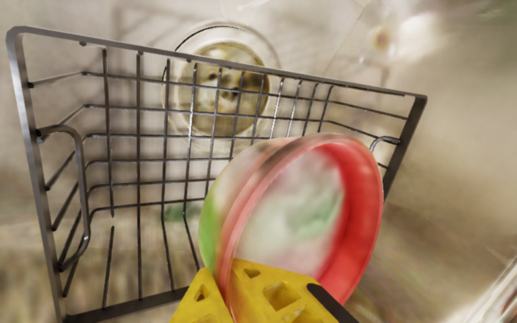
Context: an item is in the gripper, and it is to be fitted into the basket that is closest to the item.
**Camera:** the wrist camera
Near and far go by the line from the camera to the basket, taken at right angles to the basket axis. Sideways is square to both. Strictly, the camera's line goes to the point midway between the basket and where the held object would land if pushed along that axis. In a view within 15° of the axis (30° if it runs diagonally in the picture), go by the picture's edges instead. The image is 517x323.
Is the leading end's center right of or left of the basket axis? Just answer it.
Left
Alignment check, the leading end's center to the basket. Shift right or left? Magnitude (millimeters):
10.5 mm right
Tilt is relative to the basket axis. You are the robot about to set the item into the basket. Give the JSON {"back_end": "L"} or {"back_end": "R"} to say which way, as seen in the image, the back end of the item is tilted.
{"back_end": "R"}
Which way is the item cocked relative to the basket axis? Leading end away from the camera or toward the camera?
Away
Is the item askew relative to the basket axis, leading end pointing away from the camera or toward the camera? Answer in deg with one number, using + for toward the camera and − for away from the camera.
-3
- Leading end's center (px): [271, 214]
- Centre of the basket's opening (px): [269, 188]
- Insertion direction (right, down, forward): [-0.44, -0.41, 0.80]
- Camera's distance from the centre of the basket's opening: 18.8 cm
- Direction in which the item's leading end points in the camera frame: [-0.57, -0.22, 0.79]
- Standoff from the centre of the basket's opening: 25.6 mm
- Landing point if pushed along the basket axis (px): [254, 193]
